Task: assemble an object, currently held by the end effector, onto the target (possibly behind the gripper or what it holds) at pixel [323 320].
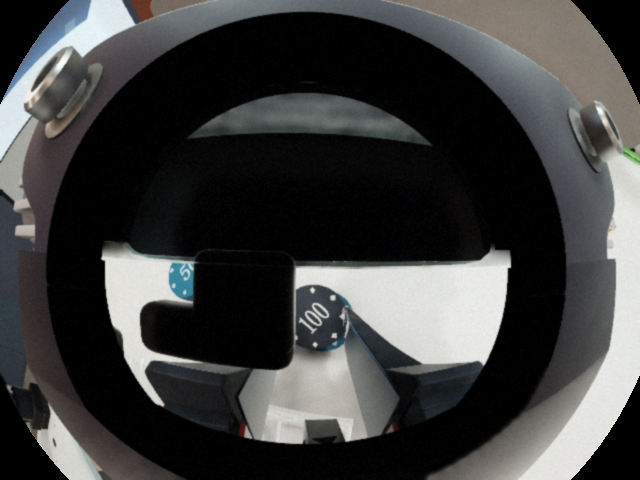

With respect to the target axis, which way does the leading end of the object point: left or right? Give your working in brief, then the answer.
Leading end at (313, 317)
10 mm back along its center line: (314, 321)
If it were straight, that would be at (309, 313)
The difference has a component of 4.6 px right
At about 1.8 px/mm, that's 4.6 / 1.8 = 2.6 mm
Its back end leans asin(2.6 / 10) = 15° that way, so its leading end points left
Final answer: left
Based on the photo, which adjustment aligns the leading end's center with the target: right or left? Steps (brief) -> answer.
Leading end at (313, 317), target at (323, 320)
Gap along the axis ≈ 9.5 mm
Pushed straight on, it lands at (317, 319)
Its miss has a component of 5.7 px left
Scale that way ≈ 1.59 px/mm
Offset = 5.7 / 1.59 = 3.6 mm
Final answer: right
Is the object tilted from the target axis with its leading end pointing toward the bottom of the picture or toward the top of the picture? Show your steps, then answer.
Leading end at (313, 317)
10 mm back along its center line: (314, 321)
If it were straight, that would be at (309, 313)
The difference has a component of 7.2 px toward the bottom of the picture
At about 1.79 px/mm, that's 7.2 / 1.79 = 4.0 mm
Its back end leans asin(4.0 / 10) = 24° that way, so its leading end points toward the top of the picture
Final answer: up
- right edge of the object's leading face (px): (346, 313)
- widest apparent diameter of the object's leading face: 66 px
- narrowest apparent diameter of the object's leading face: 63 px
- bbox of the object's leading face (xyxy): [280, 284, 346, 347]
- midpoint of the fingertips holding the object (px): (313, 315)
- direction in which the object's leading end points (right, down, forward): [-0.06, 0.10, 0.99]
